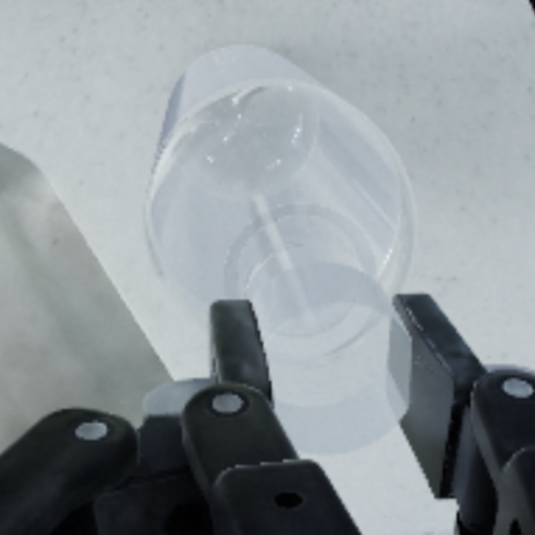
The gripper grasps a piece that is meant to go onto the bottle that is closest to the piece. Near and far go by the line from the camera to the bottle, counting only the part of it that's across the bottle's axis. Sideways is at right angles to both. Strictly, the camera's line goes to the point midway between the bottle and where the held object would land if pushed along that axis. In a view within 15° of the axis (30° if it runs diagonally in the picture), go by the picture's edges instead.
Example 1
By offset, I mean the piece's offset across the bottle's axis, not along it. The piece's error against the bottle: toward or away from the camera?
Away

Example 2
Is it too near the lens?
No

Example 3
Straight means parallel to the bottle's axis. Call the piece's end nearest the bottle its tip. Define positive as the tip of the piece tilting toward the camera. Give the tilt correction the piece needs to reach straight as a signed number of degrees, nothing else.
-6

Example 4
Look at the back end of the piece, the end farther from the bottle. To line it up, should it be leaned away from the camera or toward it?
Toward it

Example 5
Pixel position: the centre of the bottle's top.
(301,281)

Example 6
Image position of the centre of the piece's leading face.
(318,336)

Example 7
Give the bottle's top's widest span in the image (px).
156 px

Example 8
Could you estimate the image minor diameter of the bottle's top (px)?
147 px

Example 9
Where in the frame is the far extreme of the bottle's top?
(325,349)

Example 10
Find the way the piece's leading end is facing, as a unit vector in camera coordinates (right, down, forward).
[0.02, -0.35, 0.94]

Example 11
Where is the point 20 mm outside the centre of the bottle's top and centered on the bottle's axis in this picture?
(312,312)

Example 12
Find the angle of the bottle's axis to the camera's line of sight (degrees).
18°

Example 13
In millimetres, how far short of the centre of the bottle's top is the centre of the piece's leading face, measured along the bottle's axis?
29 mm

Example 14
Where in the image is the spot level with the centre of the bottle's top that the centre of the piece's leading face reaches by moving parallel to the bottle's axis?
(301,289)
